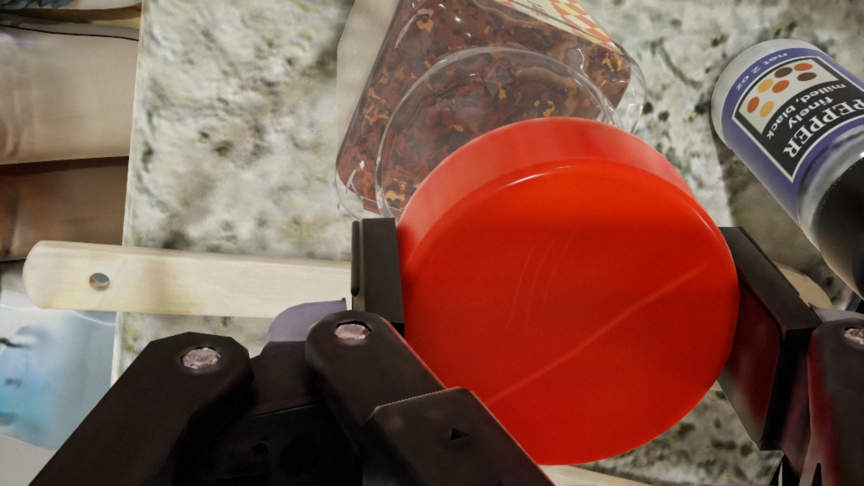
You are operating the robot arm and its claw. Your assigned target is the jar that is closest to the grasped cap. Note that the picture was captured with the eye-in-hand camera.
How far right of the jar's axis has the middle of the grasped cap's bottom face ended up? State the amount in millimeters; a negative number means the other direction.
+2.2
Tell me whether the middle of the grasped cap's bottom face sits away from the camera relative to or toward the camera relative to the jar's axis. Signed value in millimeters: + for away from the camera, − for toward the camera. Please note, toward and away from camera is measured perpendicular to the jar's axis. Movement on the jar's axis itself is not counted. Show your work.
Leading end at [546, 267], jar at [514, 213]
Gap along the axis ≈ 15.7 mm
Pushed straight on, it lands at [531, 226]
Its miss has a component of 17.9 px away from the camera
Scale that way ≈ 4.58 px/mm
Offset = 17.9 / 4.58 = 3.9 mm
=> +3.9
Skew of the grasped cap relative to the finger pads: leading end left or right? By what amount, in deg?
right, 1 degree
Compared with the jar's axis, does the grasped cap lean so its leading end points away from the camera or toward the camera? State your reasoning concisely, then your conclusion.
If it were straight, the grasped cap would be seen about 32° from end-on
It's seen about 28° from end-on
Its back end leans 32 - 28 = 4° toward the camera, so its leading end points away from the camera
=> away
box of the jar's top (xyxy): [384, 87, 645, 324]
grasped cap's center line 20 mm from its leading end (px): [565, 323]
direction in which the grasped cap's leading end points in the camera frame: [-0.05, -0.42, 0.91]
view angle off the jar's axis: 28 degrees
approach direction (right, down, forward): [-0.07, -0.48, 0.88]
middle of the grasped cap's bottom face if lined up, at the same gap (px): [527, 253]
